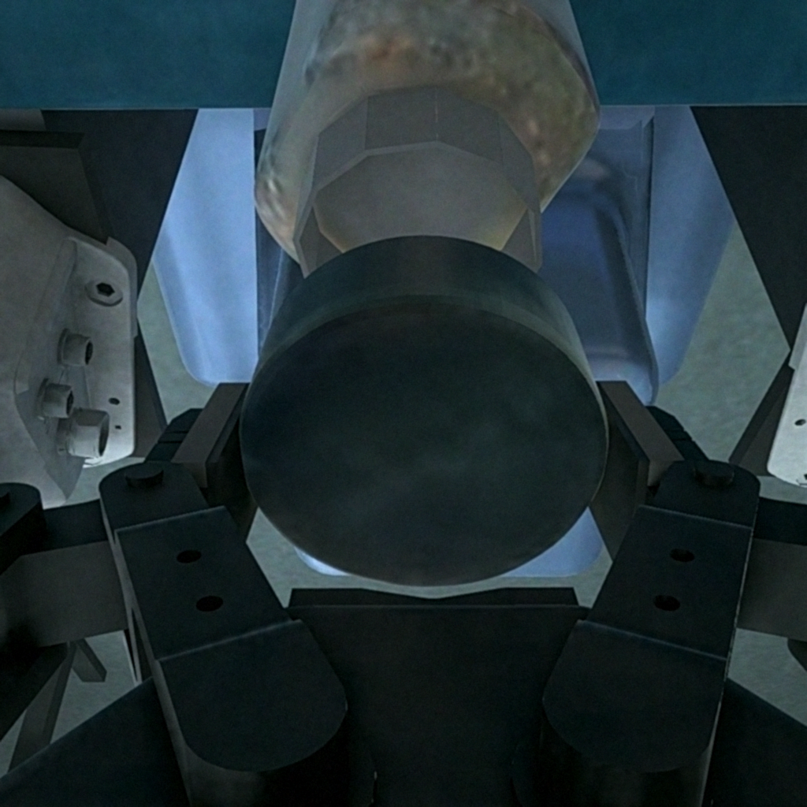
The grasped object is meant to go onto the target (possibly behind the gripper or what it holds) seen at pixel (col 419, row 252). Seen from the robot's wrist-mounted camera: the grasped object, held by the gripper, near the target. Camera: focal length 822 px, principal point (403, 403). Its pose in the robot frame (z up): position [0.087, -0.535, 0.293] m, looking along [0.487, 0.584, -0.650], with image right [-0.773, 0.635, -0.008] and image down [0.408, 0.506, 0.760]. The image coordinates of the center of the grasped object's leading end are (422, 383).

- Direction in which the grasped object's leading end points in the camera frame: [0.01, -0.57, 0.82]
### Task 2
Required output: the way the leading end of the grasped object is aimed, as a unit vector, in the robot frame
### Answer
[0.16, 0.19, -0.97]
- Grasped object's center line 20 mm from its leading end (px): (423, 449)
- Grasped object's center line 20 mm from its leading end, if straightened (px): (422, 469)
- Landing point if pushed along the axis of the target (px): (421, 254)
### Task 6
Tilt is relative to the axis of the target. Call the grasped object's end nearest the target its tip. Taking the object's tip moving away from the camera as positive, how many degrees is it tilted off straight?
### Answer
14°
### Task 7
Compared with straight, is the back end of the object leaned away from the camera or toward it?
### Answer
Toward the camera
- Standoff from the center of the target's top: 38.4 mm
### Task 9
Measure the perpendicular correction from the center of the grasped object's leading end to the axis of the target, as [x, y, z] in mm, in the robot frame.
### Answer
[-0.1, -0.7, 0.0]
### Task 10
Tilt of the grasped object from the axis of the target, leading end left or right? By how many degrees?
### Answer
0°
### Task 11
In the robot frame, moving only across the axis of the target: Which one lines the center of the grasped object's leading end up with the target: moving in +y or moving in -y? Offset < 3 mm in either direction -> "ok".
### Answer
ok
